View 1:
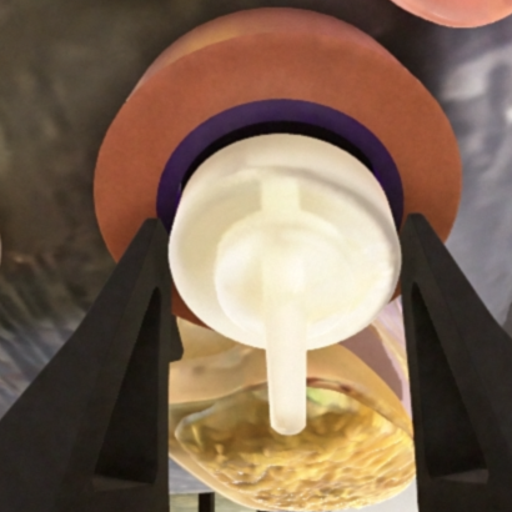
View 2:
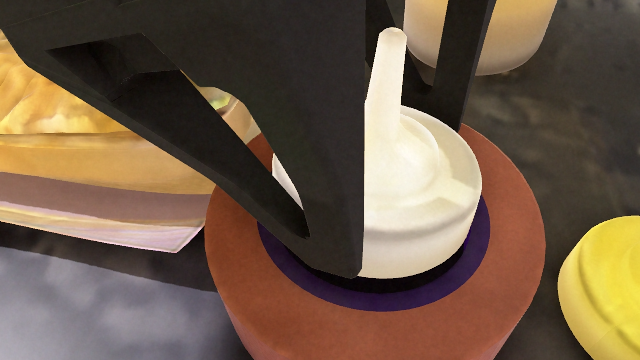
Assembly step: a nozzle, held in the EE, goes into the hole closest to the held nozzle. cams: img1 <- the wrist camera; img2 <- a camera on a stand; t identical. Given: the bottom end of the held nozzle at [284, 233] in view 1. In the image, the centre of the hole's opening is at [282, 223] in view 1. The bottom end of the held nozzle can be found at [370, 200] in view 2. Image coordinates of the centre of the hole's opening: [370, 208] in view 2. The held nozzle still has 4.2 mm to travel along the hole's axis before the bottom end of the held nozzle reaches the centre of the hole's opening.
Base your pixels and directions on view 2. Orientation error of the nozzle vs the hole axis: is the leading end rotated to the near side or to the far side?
near side

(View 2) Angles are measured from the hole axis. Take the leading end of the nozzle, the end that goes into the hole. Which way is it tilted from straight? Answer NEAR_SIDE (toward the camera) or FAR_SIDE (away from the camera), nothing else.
NEAR_SIDE

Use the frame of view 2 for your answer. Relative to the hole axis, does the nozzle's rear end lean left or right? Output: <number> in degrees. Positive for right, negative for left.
3

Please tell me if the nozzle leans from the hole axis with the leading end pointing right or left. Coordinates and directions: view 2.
left

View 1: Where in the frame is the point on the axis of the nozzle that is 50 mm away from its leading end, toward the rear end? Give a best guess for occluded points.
[287, 408]

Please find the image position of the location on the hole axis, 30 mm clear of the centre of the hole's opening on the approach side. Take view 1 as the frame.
[293, 309]

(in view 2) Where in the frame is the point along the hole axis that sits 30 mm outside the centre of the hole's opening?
[374, 136]

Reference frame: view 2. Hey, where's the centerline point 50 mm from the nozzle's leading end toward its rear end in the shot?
[391, 49]

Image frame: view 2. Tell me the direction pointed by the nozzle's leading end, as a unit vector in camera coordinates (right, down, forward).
[-0.01, 0.68, 0.74]

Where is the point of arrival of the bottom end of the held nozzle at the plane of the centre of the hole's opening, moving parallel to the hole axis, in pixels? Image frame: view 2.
[369, 208]

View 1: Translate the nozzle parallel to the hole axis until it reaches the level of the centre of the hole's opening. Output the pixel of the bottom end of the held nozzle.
[283, 223]

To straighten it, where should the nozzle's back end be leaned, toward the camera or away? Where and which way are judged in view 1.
It should be leaned away from the camera.

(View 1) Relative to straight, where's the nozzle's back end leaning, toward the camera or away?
It's leaning toward the camera.
